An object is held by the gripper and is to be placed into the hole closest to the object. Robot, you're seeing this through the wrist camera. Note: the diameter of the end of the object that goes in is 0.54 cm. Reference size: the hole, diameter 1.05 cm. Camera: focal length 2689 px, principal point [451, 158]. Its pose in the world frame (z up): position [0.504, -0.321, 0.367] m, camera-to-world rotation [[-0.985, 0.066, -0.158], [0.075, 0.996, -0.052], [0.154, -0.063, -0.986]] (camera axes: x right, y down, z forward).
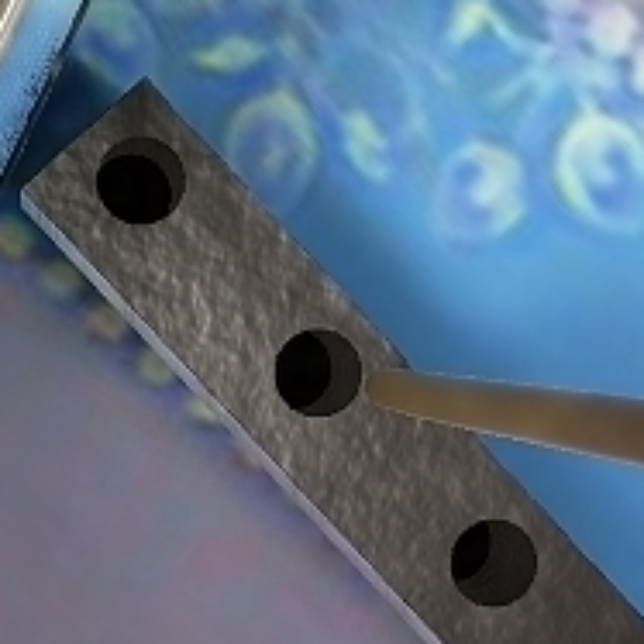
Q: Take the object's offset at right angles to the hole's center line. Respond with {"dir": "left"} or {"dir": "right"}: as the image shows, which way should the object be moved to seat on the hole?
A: {"dir": "left"}
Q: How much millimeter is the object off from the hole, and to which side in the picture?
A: 7 mm to the right
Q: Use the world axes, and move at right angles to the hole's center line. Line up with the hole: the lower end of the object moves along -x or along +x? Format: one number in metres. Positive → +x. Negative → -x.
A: 0.007
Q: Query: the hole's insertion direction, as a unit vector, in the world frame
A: [0.00, 0.00, -1.00]
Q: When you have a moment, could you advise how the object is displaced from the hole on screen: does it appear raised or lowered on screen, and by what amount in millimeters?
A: Lowered, 2 mm
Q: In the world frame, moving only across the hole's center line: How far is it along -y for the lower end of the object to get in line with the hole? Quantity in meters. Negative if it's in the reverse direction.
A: 0.002
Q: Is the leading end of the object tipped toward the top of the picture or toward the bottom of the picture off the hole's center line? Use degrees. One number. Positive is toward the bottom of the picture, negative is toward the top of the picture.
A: -1
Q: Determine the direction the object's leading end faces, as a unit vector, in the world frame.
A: [0.16, -0.03, -0.99]
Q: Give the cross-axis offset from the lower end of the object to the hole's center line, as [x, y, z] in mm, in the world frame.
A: [6.5, -2.1, 0.0]
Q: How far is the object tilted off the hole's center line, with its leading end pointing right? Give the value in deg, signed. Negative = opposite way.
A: -9
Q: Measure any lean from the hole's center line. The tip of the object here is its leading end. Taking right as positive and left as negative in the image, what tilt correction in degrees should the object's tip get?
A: 9°
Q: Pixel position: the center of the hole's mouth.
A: [318, 373]
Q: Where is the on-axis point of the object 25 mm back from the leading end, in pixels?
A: [442, 396]
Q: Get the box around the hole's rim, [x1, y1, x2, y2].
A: [273, 328, 362, 417]
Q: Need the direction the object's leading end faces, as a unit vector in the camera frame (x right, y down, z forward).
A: [-0.31, 0.04, 0.95]
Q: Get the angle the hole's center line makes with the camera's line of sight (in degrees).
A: 6
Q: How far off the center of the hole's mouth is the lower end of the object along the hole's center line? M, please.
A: Can't tell exactly when looking along the axis: roughly 0.000 to 0.030 m. A look from the side would help.
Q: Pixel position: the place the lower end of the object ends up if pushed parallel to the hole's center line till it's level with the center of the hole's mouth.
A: [374, 386]
